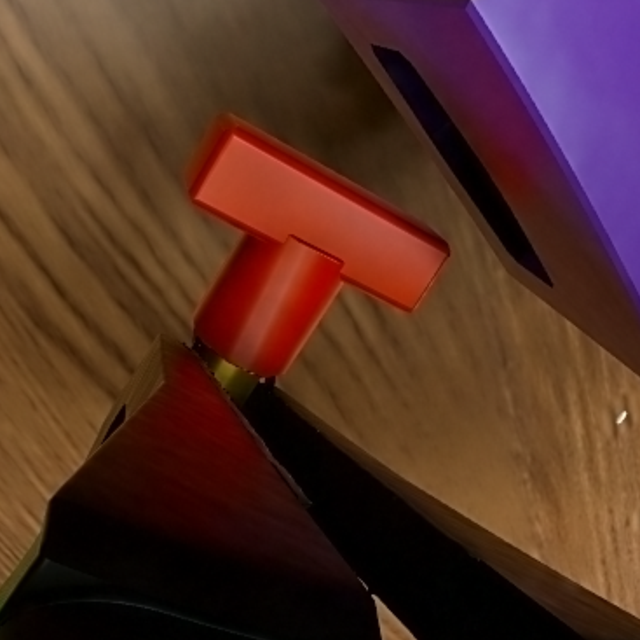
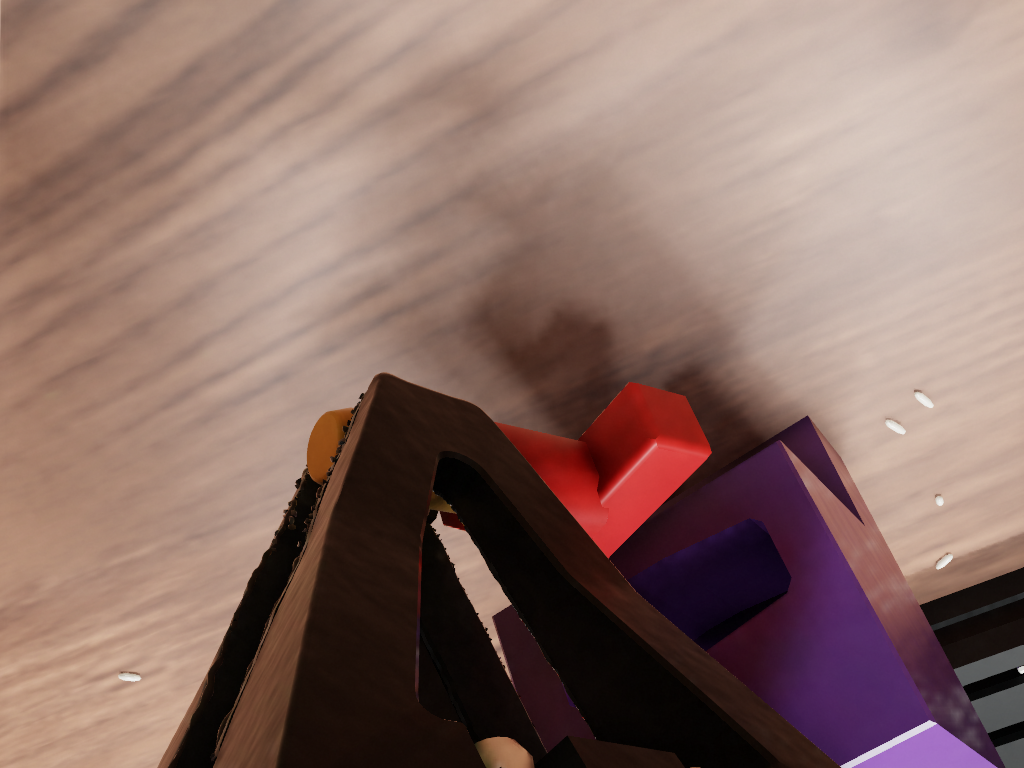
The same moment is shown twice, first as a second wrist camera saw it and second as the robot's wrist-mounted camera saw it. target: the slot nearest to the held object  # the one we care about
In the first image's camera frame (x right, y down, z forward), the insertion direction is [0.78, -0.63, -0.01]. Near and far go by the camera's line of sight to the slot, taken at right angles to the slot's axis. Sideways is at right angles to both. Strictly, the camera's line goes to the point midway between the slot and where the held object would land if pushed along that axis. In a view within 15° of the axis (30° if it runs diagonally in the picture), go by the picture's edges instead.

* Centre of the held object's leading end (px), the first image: (341, 179)
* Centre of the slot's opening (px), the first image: (467, 170)
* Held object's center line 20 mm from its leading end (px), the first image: (268, 296)
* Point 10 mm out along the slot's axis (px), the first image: (408, 219)
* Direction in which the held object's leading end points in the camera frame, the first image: [0.51, -0.85, -0.14]
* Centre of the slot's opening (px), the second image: (664, 614)
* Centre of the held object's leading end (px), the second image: (625, 503)
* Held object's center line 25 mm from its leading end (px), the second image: (488, 477)
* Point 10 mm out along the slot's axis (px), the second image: (634, 596)
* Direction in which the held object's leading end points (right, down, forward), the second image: [0.80, 0.20, 0.56]
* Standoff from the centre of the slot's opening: 12.8 mm
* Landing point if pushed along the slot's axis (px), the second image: (663, 531)
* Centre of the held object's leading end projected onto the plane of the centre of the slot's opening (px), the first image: (411, 121)

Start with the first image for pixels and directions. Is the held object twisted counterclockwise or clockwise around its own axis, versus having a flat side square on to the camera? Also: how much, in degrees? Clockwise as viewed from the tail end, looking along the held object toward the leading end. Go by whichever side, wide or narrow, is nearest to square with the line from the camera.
22 deg clockwise

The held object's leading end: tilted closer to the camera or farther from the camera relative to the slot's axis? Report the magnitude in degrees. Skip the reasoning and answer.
11 deg closer

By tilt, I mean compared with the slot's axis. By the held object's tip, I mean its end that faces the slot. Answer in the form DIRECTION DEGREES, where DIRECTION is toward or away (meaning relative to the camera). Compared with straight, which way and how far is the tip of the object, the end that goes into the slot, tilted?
toward 11

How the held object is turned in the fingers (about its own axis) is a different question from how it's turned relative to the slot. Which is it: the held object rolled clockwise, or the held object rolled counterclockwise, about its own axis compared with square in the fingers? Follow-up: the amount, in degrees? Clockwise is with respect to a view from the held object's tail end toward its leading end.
0 deg

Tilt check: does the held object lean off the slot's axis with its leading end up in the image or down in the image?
Up

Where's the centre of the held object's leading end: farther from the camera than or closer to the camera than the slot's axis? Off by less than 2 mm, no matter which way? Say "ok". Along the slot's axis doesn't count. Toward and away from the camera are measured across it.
Farther

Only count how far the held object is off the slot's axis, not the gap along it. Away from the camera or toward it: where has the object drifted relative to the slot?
Away from it
